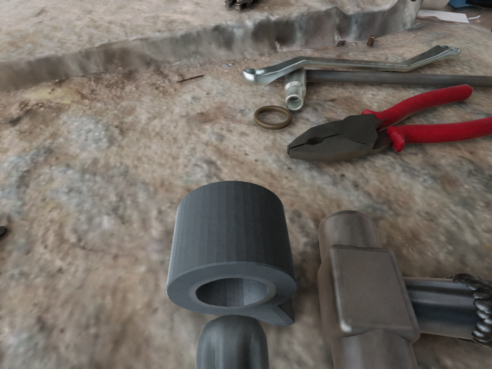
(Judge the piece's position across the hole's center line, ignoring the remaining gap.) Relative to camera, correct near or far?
Far
